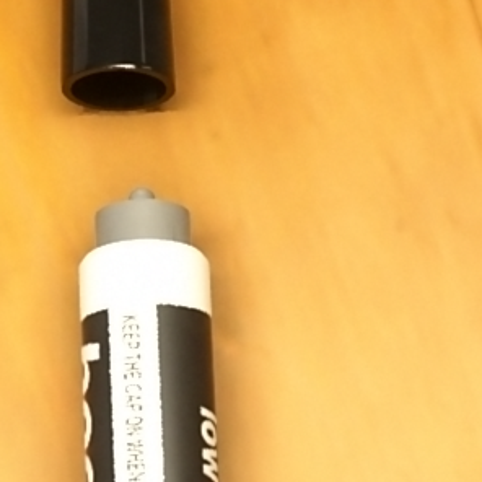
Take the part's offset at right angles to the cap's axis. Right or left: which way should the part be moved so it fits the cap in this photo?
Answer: left
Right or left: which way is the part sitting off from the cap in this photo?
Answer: right
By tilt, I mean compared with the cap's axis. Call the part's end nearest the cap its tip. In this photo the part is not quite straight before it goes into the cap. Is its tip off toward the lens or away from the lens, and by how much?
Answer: Away from the lens, 4°
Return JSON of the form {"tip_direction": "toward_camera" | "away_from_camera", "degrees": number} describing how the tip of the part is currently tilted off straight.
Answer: {"tip_direction": "away_from_camera", "degrees": 4}
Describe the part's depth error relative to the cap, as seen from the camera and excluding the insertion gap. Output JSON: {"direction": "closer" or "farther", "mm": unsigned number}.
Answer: {"direction": "closer", "mm": 7.4}
